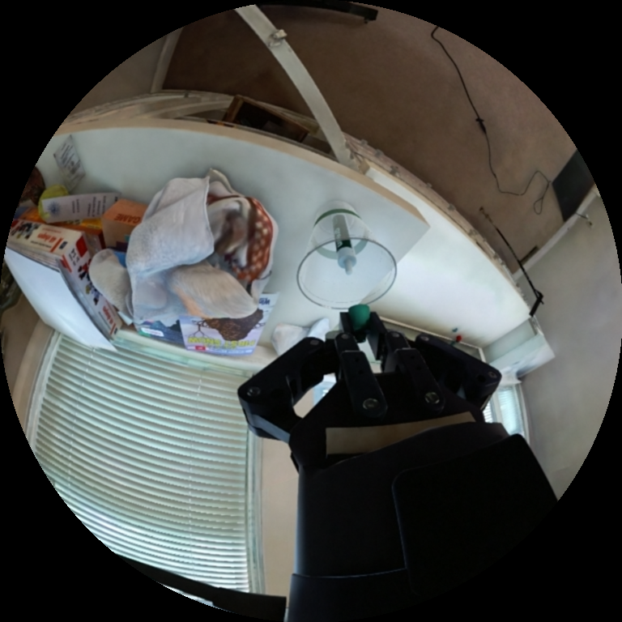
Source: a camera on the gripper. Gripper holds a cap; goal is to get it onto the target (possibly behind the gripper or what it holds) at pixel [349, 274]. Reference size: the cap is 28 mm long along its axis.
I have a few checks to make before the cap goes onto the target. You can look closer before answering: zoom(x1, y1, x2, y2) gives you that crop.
zoom(290, 260, 400, 370)
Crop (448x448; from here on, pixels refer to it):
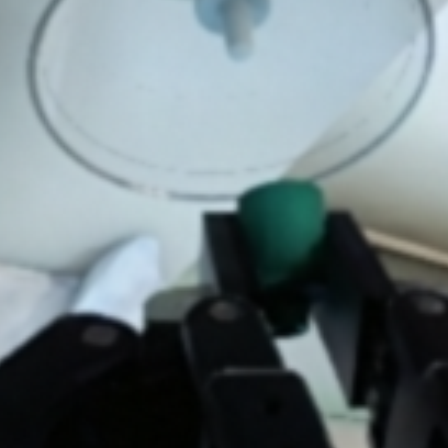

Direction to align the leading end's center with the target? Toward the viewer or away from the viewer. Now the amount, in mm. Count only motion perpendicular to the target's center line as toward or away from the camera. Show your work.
Leading end at (279, 195), target at (241, 57)
Gap along the axis ≈ 35.9 mm
Pushed straight on, it lands at (255, 64)
Its miss has a component of 10.1 px away from the viewer
Scale that way ≈ 3.19 px/mm
Offset = 10.1 / 3.19 = 3.2 mm
Answer: Toward, 3.2 mm

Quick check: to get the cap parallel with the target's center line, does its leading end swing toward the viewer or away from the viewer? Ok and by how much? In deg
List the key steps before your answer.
If it were straight, the cap would be seen about 55° from end-on
It's seen about 66° from end-on
Its tail end leans 66 - 55 = 11° away from the viewer, so its leading end points toward the viewer
Answer: Away, 11°

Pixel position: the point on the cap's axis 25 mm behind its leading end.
(283, 319)

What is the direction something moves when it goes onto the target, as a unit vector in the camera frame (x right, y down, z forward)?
[-0.01, -0.81, 0.59]

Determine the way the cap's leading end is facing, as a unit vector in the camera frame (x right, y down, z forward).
[0.05, -0.92, 0.39]

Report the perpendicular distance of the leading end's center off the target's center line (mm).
4.1 mm
